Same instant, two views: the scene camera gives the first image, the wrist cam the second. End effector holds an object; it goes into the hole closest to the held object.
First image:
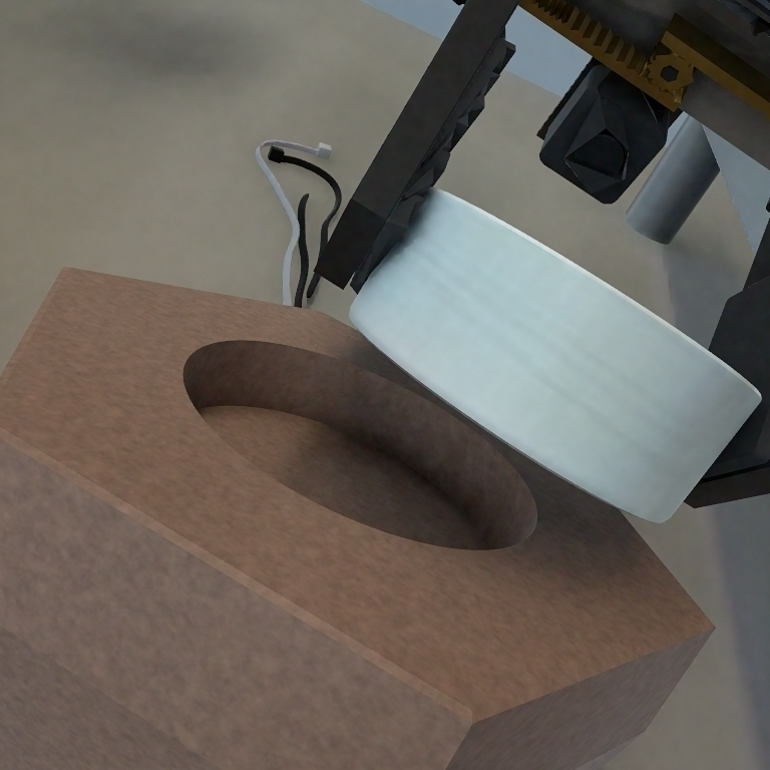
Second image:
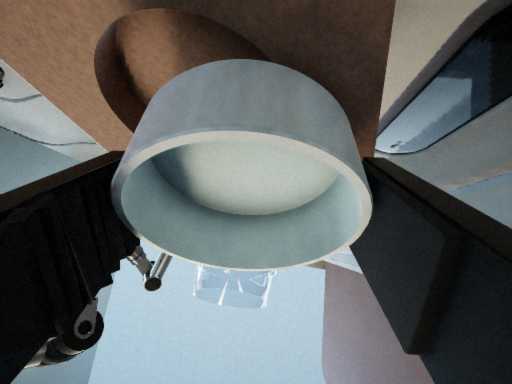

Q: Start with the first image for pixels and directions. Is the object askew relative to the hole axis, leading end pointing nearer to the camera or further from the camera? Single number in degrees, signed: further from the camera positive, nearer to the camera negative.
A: -9.1
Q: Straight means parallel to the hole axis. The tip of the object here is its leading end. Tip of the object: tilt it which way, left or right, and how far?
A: 6.6° to the right
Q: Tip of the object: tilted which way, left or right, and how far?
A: 6.6° to the left
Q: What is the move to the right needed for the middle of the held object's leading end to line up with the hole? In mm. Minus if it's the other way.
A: -21.2
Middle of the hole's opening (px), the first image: (366, 431)
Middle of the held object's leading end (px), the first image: (501, 414)
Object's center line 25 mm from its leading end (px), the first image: (578, 300)
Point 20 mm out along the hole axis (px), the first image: (410, 339)
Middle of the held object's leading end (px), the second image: (247, 156)
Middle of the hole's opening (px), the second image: (198, 115)
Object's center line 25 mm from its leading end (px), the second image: (242, 219)
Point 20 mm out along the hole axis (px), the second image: (181, 158)
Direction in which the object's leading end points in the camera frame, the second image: [0.04, -0.79, 0.61]
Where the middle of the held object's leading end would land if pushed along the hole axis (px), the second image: (254, 125)
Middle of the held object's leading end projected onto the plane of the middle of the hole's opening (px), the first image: (467, 479)
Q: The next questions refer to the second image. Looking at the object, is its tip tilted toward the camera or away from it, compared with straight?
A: away
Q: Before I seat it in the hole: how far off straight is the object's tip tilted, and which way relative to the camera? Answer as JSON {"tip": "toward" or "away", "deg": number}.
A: {"tip": "away", "deg": 10.0}
